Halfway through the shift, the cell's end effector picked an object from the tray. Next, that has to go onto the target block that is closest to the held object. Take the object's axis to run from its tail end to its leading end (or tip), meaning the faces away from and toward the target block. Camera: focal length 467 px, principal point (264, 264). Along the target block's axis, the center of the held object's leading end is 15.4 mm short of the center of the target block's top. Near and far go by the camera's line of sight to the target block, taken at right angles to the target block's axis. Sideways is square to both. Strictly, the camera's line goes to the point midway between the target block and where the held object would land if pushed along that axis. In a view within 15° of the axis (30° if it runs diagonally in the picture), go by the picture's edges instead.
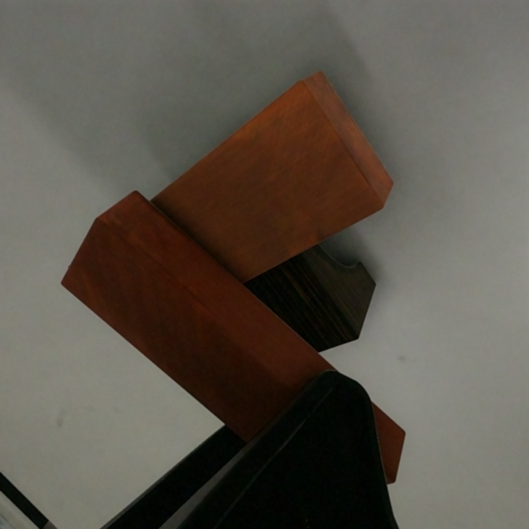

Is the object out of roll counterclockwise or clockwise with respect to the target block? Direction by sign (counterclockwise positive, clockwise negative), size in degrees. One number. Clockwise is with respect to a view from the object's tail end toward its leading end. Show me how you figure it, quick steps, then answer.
Across its leading end, its midline runs from (115, 222) to (367, 445)
Matched to the target block, that would run from (133, 202) to (339, 451)
So it's rolled about 13° counterclockwise
Final answer: +13
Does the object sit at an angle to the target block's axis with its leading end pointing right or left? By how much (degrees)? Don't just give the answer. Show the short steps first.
Leading end at (246, 338)
10 mm back along its center line: (228, 365)
If it were straight, that would be at (230, 363)
The difference has a component of 0.2 px left
At about 4.13 px/mm, that's 0.2 / 4.13 = 0.0 mm
Its tail end leans asin(0.0 / 10) = 0° that way
Final answer: 0°
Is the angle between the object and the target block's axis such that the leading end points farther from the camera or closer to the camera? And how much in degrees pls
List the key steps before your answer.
Leading end at (246, 338)
10 mm back along its center line: (228, 365)
If it were straight, that would be at (230, 363)
The difference has a component of 2.7 px farther from the camera
At about 2.75 px/mm, that's 2.7 / 2.75 = 1.0 mm
Its tail end leans asin(1.0 / 10) = 6° that way, so its leading end points closer to the camera
Final answer: Closer, 6°
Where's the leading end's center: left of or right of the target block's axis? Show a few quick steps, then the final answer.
Leading end at (246, 338), target block at (284, 310)
Gap along the axis ≈ 15.4 mm
Pushed straight on, it lands at (267, 305)
Its miss has a component of 17.3 px left
Scale that way ≈ 3.53 px/mm
Offset = 17.3 / 3.53 = 4.9 mm
Final answer: Left
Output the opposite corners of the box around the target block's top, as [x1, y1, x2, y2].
[212, 241, 360, 368]
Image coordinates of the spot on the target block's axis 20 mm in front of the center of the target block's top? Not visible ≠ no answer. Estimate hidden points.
(258, 356)
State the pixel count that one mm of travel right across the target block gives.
3.6
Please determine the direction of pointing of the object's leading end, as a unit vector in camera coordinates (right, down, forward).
[0.40, -0.55, 0.73]
